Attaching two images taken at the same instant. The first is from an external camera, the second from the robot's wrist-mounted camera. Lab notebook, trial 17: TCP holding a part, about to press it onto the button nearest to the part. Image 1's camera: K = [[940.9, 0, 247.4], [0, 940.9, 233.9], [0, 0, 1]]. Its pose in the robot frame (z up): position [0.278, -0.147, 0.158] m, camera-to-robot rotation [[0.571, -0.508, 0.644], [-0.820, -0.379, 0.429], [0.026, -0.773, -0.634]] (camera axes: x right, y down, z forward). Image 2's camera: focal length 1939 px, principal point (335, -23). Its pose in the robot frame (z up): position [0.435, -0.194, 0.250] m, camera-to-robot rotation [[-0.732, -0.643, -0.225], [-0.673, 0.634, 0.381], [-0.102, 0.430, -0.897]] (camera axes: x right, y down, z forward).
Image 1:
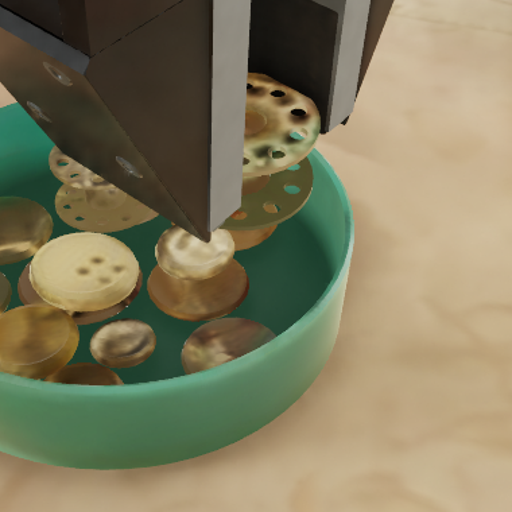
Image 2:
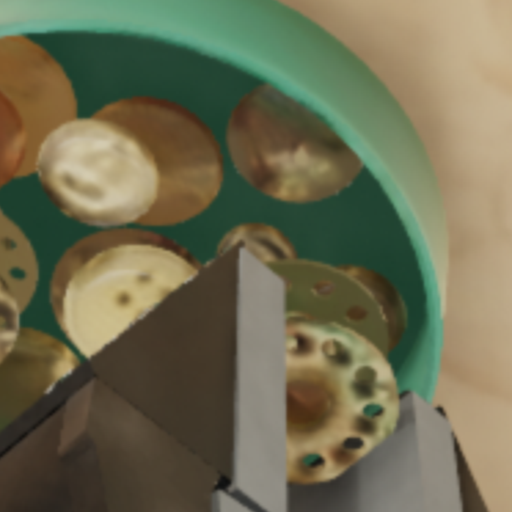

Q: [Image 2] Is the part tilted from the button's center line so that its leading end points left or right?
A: left
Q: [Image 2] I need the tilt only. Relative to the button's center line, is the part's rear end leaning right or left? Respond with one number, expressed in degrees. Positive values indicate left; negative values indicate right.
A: -8
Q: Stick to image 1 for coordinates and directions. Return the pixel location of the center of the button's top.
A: (233, 351)
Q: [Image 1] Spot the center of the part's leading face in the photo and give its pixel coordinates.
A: (240, 178)
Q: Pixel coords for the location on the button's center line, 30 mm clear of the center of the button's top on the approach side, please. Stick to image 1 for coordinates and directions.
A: (236, 213)
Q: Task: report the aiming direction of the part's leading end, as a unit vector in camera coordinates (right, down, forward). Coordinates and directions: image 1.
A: [-0.04, 0.68, 0.73]
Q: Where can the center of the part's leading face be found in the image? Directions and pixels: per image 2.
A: (294, 338)
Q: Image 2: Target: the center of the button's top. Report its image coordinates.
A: (295, 145)
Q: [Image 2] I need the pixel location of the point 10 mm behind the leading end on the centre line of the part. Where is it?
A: (295, 397)
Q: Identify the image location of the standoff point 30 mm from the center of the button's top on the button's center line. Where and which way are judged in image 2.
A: (263, 281)
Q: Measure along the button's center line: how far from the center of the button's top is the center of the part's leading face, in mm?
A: 40 mm
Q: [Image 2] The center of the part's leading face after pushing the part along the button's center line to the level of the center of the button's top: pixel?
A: (332, 149)
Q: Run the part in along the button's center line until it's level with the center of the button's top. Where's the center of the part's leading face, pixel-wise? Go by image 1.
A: (235, 371)
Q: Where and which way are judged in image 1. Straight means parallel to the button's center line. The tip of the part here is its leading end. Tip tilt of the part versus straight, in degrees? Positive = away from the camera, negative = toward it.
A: +8°
